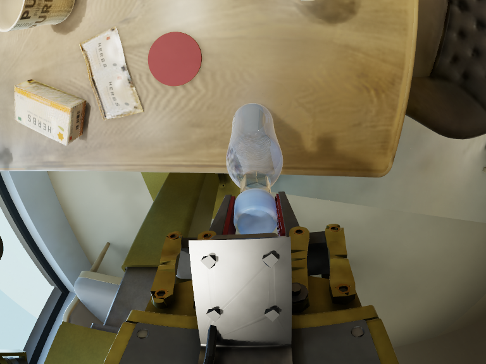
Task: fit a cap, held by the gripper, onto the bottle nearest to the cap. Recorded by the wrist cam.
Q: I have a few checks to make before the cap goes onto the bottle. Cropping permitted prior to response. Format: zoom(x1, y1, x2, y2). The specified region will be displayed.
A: zoom(200, 140, 300, 240)
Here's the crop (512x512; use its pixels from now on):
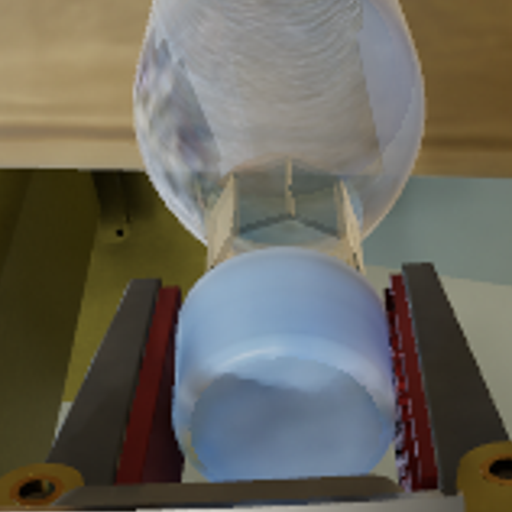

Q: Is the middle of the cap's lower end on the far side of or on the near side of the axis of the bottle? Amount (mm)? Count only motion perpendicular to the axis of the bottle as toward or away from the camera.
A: near side, 5.2 mm

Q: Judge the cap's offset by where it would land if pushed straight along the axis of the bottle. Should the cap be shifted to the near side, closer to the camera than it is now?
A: No
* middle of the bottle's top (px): (286, 279)
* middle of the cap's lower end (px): (282, 330)
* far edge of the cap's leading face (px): (284, 409)
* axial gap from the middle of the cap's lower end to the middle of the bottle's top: 20.8 mm
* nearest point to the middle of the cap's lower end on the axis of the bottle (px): (287, 357)
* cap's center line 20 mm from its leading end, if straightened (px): (284, 417)
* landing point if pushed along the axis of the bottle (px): (281, 254)
